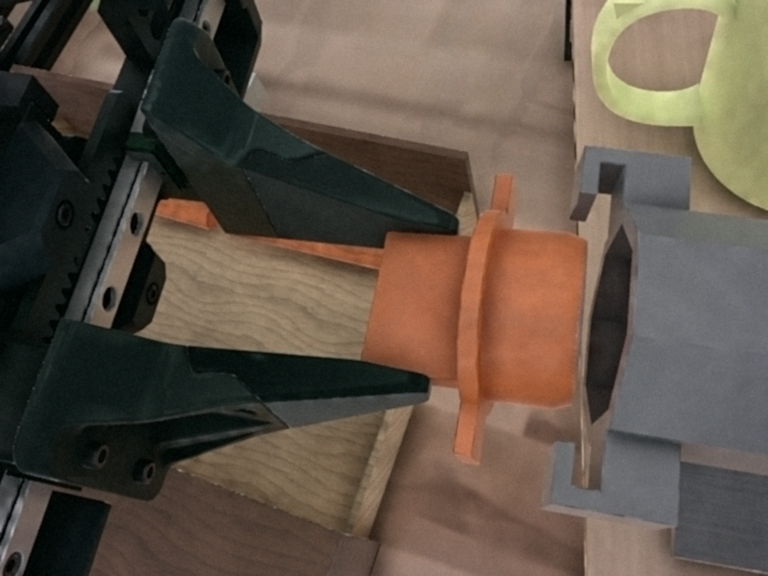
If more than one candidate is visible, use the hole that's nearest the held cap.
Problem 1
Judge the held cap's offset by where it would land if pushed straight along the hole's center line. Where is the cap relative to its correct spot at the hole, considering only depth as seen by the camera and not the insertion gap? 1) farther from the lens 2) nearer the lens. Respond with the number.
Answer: 1
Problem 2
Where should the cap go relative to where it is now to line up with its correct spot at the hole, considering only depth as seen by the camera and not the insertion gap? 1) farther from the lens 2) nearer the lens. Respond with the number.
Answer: 2
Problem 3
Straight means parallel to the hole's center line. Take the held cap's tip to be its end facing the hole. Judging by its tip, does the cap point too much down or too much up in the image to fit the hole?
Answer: up
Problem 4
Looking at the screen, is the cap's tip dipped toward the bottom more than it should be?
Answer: No
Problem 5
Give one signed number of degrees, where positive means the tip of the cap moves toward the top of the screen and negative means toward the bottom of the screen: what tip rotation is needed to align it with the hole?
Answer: -3.0
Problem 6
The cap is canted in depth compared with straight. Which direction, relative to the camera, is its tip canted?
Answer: Toward the camera
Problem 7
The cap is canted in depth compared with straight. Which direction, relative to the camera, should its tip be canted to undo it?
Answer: Away from the camera
